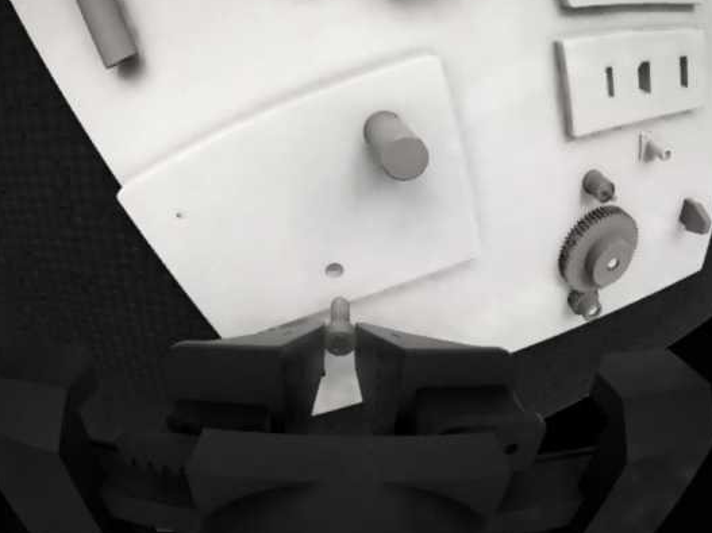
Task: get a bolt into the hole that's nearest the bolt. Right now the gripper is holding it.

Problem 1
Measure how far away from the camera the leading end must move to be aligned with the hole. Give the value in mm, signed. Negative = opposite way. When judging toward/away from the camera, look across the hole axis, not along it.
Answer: -2
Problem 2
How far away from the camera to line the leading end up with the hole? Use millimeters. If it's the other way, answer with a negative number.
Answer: -2
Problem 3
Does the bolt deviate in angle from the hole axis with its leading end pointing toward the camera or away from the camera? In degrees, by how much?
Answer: away, 8 deg
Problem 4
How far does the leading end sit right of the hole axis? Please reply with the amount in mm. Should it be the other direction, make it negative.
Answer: 0
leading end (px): (340, 304)
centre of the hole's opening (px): (334, 270)
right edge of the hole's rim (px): (343, 269)
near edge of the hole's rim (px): (333, 263)
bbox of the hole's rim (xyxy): [325, 263, 343, 278]
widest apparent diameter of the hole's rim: 18 px
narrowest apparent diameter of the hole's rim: 15 px
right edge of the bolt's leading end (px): (349, 303)
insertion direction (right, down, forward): [-0.06, -0.65, 0.76]
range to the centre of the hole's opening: 19.1 cm
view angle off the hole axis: 36 deg
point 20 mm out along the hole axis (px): (338, 296)
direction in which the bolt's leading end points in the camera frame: [0.05, -0.55, 0.84]
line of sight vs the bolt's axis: 33 deg
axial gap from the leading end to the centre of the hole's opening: 23 mm
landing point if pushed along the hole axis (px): (335, 273)
